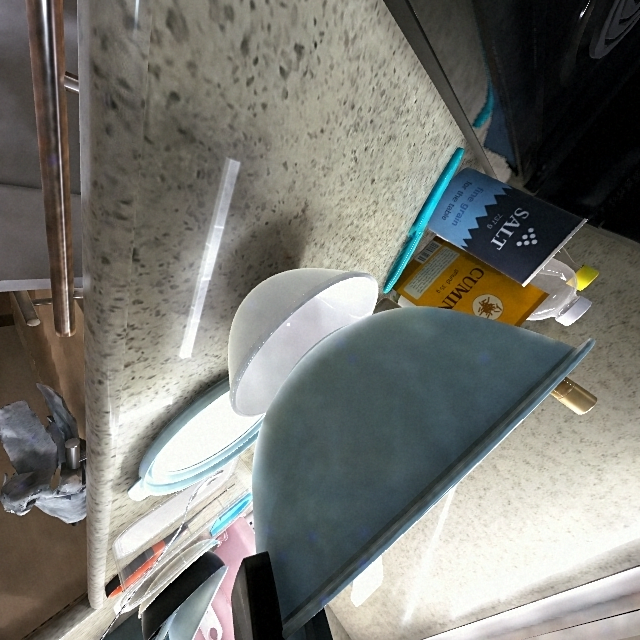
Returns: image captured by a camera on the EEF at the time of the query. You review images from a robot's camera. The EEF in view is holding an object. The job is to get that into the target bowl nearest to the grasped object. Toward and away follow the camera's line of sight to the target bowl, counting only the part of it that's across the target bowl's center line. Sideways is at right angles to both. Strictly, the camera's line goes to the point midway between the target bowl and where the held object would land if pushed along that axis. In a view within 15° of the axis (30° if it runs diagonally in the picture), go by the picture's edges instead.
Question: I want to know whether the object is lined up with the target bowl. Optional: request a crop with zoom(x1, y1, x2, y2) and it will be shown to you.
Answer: zoom(150, 210, 480, 540)
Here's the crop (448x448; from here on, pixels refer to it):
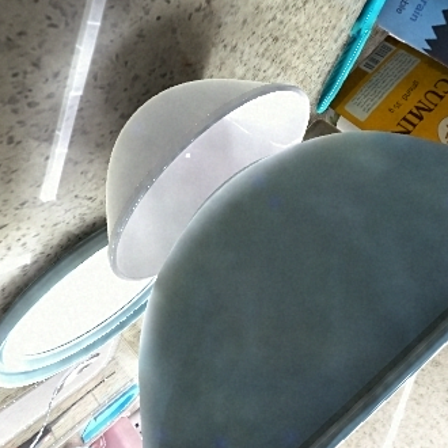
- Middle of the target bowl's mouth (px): [221, 191]
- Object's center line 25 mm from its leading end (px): [283, 256]
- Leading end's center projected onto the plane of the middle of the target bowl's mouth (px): [220, 186]
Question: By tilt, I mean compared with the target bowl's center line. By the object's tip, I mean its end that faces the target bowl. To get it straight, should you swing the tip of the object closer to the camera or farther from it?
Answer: closer
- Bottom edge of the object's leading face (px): [186, 274]
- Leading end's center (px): [250, 216]
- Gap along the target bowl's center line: 21.8 mm
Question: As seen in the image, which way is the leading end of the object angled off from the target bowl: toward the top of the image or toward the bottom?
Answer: top
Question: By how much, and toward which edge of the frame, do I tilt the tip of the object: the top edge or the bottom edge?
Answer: 4° toward the bottom edge
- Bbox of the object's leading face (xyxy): [175, 148, 314, 276]
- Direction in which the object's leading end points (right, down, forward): [-0.57, -0.60, 0.57]
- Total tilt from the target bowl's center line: 12°
